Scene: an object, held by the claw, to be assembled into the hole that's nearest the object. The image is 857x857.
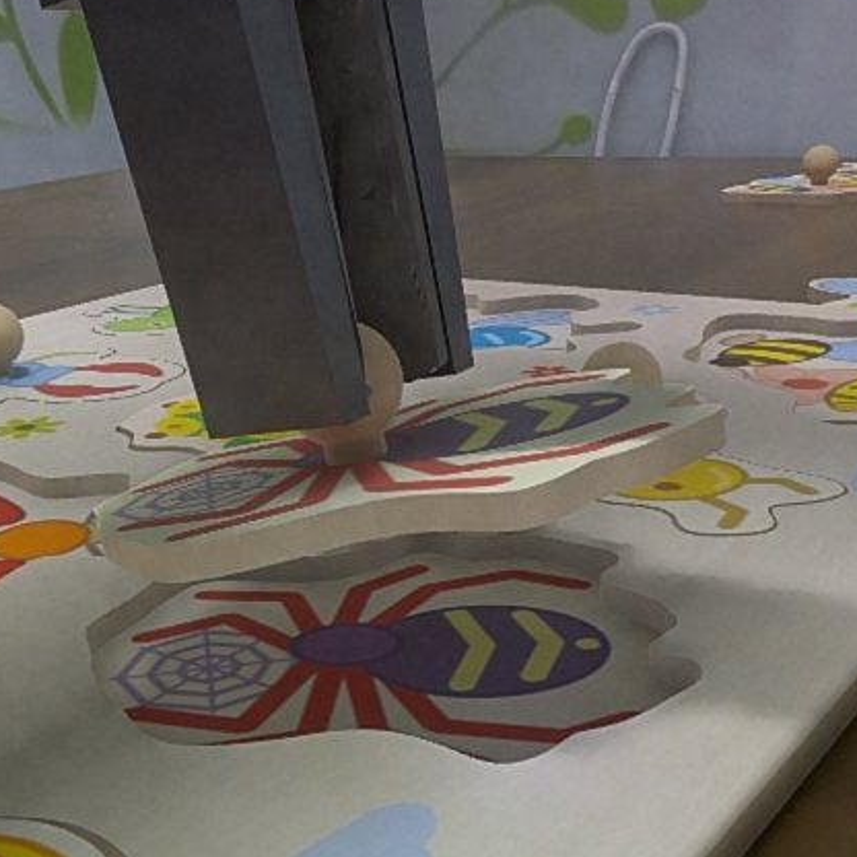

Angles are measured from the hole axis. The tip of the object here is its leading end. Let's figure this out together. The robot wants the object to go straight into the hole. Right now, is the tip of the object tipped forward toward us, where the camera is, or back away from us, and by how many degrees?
Forward toward us, 6 degrees.
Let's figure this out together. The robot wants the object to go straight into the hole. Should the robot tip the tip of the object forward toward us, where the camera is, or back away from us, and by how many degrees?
Back away from us, 6 degrees.
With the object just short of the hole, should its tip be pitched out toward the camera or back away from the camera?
Back away from the camera
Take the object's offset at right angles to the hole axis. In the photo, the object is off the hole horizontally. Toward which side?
The right side
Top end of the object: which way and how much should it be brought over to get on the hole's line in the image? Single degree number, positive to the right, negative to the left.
9°
